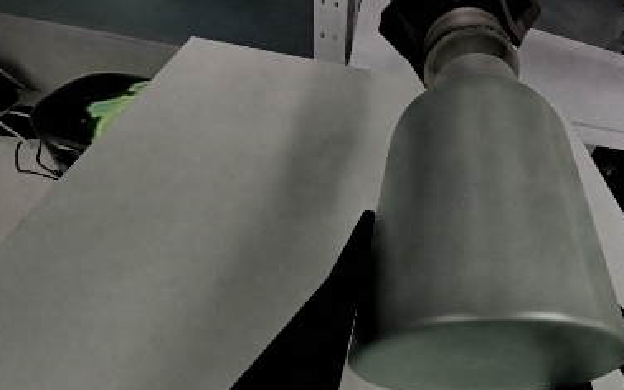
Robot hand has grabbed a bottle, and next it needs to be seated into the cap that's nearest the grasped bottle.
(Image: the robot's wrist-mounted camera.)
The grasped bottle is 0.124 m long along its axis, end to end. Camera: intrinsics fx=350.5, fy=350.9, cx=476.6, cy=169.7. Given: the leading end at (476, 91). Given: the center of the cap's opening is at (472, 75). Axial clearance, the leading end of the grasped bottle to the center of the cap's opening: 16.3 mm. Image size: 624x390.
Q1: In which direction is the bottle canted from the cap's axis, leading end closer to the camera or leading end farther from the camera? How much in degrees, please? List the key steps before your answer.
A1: If it were straight, the bottle would be seen about 33° from end-on
It's seen about 35° from end-on
Its rear end leans 35 - 33 = 2° farther from the camera, so its leading end points closer to the camera
=> 2 deg closer
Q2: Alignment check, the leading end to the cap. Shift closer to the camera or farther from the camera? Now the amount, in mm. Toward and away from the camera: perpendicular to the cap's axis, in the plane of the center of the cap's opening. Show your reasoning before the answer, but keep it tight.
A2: Leading end at (476, 91), cap at (472, 75)
Gap along the axis ≈ 16.3 mm
Pushed straight in, it lands at (472, 75)
Its miss has a component of 0.3 px closer to the camera
Scale that way ≈ 1.69 px/mm
Offset = 0.3 / 1.69 = 0.2 mm
=> 0.2 mm farther
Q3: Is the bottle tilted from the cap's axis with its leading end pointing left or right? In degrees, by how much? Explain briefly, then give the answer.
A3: Leading end at (476, 91)
50 mm back along its center line: (479, 164)
If it were straight, that would be at (491, 159)
The difference has a component of 12.7 px left
At about 2.5 px/mm, that's 12.7 / 2.5 = 5.1 mm
Its rear end leans asin(5.1 / 50) = 6° that way, so its leading end points right
=> 6 deg right
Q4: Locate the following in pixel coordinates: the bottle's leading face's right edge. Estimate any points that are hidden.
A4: (517, 84)
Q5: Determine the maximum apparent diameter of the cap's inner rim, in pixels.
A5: 88
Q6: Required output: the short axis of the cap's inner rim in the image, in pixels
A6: 79
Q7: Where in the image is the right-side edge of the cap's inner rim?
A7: (515, 65)
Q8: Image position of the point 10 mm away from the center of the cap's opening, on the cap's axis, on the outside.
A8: (474, 85)
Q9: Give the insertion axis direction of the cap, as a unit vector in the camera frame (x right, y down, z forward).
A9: [-0.12, -0.70, 0.71]
